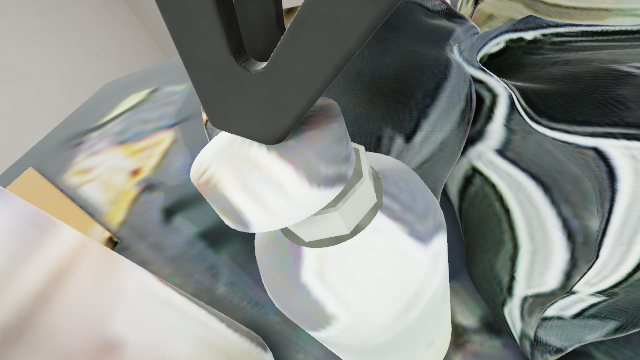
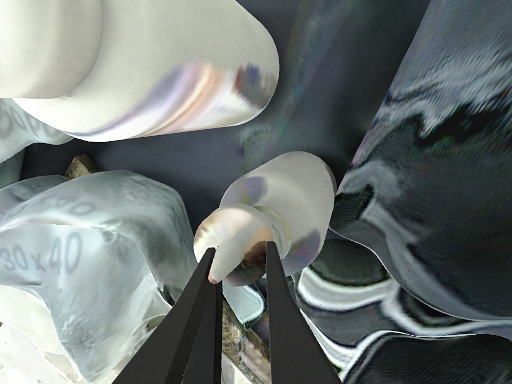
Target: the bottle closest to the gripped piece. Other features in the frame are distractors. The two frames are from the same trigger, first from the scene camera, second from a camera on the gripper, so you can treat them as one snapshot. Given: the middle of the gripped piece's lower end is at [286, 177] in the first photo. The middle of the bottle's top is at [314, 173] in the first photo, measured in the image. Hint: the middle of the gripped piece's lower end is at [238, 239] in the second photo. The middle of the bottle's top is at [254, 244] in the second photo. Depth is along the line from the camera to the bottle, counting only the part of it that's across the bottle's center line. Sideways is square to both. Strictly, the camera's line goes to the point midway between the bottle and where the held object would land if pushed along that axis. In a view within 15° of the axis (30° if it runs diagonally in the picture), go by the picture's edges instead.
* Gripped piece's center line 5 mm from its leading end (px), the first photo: [278, 162]
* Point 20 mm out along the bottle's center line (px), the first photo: [285, 115]
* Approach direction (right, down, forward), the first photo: [0.33, 0.66, 0.68]
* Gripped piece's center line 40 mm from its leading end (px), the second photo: [214, 277]
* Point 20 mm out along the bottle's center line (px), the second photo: [241, 261]
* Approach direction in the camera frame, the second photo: [0.29, -0.24, 0.93]
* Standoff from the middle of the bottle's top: 6 mm
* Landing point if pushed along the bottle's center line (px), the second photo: [242, 235]
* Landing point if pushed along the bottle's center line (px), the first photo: [295, 191]
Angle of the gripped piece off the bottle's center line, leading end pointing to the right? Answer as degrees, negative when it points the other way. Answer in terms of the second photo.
-7
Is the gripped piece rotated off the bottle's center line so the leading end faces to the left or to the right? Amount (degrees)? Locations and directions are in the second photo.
Left, 7°
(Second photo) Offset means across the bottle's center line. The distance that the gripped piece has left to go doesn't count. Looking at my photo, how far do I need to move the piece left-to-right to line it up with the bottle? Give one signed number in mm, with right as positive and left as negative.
+6 mm
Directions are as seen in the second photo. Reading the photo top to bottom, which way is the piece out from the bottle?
Toward the top
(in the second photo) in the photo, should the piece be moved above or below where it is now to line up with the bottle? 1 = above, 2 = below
2
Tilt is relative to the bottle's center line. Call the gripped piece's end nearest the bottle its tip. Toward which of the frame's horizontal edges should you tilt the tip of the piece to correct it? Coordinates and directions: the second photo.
Toward the top edge
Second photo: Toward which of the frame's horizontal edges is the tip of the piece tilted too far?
Toward the bottom edge
